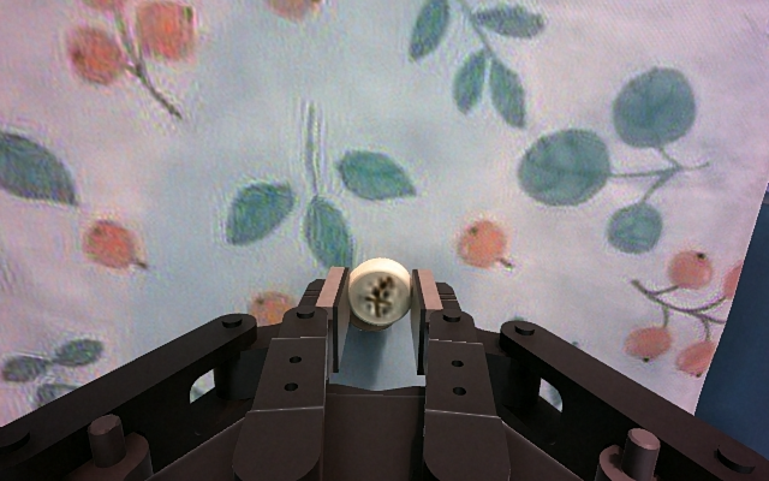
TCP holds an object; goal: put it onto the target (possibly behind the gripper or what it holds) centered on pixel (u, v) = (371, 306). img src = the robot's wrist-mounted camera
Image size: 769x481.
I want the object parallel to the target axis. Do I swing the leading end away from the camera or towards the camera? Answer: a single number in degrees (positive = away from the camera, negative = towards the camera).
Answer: 5
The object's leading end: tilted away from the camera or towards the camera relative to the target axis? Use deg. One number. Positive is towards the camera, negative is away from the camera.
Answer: 5
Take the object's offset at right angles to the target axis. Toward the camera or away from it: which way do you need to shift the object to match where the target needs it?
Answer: Away
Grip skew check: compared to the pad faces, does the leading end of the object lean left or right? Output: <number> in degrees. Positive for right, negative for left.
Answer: 1
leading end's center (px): (380, 285)
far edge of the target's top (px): (368, 333)
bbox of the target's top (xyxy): [341, 278, 401, 332]
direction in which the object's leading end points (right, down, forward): [0.02, -0.36, 0.93]
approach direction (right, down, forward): [0.03, -0.27, 0.96]
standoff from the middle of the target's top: 3 mm
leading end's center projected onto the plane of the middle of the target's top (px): (381, 282)
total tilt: 5°
